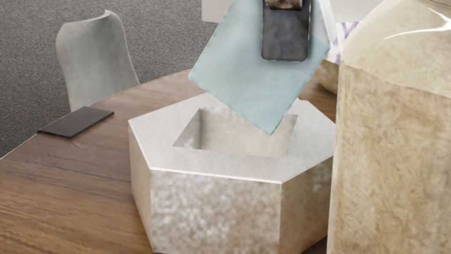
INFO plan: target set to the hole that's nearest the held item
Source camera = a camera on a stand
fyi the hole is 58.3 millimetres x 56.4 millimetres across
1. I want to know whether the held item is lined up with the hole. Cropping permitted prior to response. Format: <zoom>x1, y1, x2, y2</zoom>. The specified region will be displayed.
<zoom>110, 20, 330, 240</zoom>
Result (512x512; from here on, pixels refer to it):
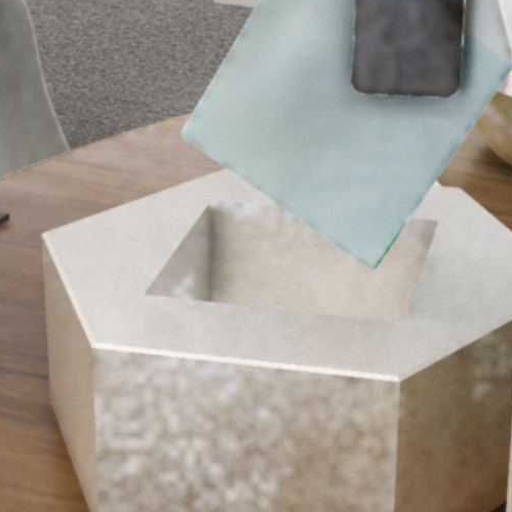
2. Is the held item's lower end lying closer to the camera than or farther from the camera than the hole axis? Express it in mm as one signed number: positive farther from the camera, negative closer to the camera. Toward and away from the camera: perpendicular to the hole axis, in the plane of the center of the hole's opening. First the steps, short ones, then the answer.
Bottom at (295, 179), hole at (298, 255)
Gap along the axis ≈ 16.8 mm
Pushed straight in, it lands at (294, 248)
Its miss has a component of 7.6 px farther from the camera
Scale that way ≈ 1.72 px/mm
Offset = 7.6 / 1.72 = 4.4 mm
So: 4.4
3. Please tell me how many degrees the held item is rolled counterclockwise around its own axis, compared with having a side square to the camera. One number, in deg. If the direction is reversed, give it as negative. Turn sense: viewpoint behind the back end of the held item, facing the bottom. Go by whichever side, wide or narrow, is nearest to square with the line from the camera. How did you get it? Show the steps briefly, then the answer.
Across its bottom, its midline runs from (202, 117) to (387, 242)
Square to the camera, that would run from (202, 118) to (388, 241)
So it's rolled about 2° clockwise
So: -2
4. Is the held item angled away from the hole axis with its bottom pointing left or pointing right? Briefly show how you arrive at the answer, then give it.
Bottom at (295, 179)
20 mm back along its center line: (343, 107)
If it were straight, that would be at (296, 94)
The difference has a component of 46.8 px right
At about 4.55 px/mm, that's 46.8 / 4.55 = 10.3 mm
Its back end leans asin(10.3 / 20) = 31° that way, so its bottom points left
So: Left
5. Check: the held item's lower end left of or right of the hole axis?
Left
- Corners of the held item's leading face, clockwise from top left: (172, 141), (230, 96), (402, 213), (371, 275)
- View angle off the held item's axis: 73°
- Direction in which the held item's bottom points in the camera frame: [-0.52, 0.78, 0.34]
